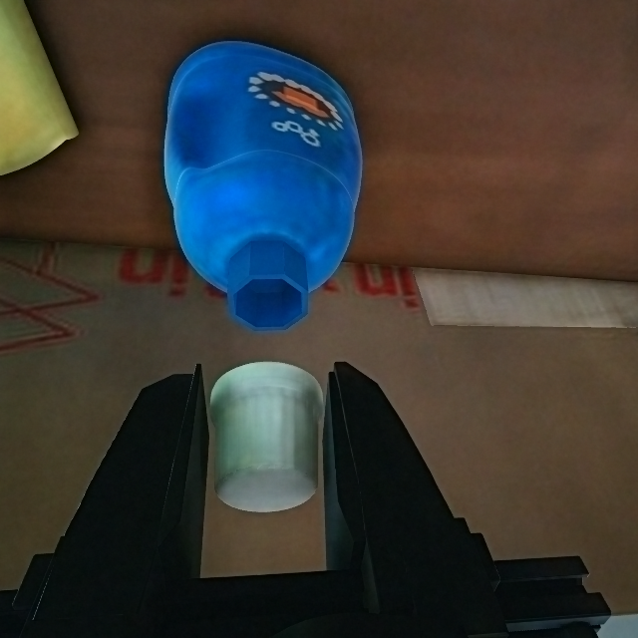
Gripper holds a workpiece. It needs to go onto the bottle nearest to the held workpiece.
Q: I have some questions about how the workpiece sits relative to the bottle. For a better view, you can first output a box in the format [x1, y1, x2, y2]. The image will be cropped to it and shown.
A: [70, 180, 450, 560]
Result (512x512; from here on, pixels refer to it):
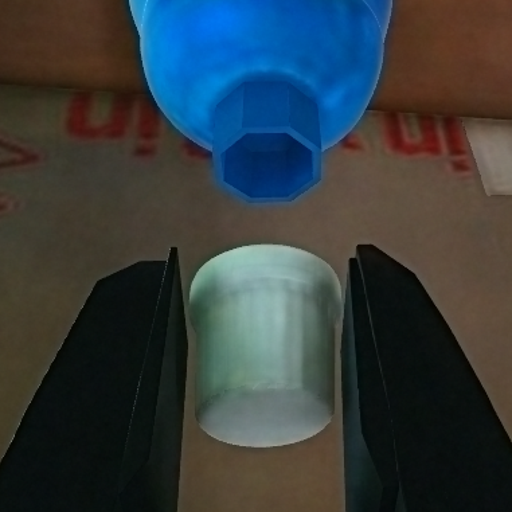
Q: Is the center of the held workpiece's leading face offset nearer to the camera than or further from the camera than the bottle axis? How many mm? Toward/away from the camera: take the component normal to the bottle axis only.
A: 12.5 mm further
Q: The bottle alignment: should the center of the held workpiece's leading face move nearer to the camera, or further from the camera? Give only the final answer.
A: nearer
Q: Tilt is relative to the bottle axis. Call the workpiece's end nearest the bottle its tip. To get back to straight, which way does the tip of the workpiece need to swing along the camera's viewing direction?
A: Toward the camera
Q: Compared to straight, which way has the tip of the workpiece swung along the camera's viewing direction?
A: Away from the camera
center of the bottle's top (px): [268, 166]
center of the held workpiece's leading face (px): [266, 289]
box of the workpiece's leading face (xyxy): [191, 241, 340, 329]
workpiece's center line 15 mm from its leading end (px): [266, 366]
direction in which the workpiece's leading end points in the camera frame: [-0.08, -0.70, 0.71]
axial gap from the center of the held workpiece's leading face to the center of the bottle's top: 17.8 mm
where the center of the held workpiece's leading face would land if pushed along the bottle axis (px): [266, 211]
